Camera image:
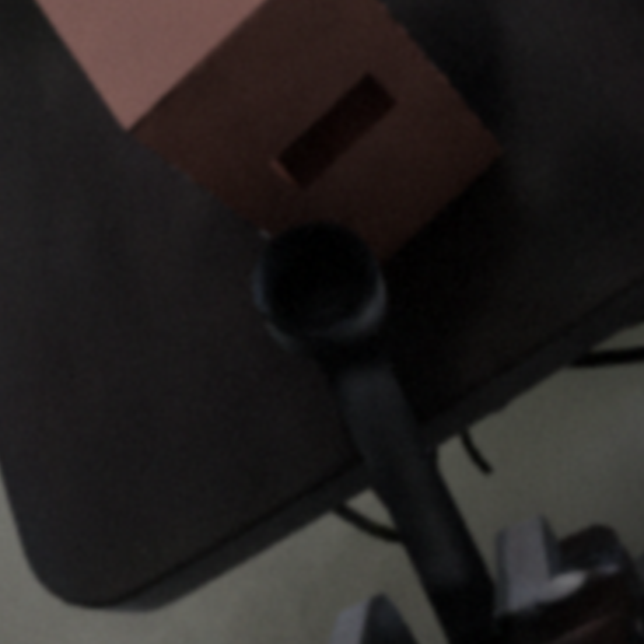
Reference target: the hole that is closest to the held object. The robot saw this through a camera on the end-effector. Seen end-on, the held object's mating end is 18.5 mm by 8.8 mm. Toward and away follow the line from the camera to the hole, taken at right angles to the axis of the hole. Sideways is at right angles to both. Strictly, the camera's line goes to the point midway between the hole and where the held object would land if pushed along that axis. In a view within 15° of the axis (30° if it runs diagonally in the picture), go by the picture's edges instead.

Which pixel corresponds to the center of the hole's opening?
(334, 133)
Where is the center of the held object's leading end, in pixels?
(296, 240)
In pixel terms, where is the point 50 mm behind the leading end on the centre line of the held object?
(436, 530)
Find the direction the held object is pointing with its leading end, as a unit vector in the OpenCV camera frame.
[-0.38, -0.75, 0.54]
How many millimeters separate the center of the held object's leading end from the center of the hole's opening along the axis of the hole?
8 mm
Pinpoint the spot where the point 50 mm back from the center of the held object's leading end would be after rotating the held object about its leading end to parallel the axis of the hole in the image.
(487, 487)
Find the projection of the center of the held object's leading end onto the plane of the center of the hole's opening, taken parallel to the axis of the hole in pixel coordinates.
(270, 206)
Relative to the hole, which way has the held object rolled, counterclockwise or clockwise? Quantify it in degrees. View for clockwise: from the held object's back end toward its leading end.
clockwise, 17°
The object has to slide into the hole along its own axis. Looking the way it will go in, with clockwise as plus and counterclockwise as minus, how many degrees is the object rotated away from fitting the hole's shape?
+17°
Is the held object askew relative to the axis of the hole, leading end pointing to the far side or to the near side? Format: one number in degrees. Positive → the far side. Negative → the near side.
-4
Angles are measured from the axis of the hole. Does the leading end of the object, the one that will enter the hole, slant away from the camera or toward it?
toward
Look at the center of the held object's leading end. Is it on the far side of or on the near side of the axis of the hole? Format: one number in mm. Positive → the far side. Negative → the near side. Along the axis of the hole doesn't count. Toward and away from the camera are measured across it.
4
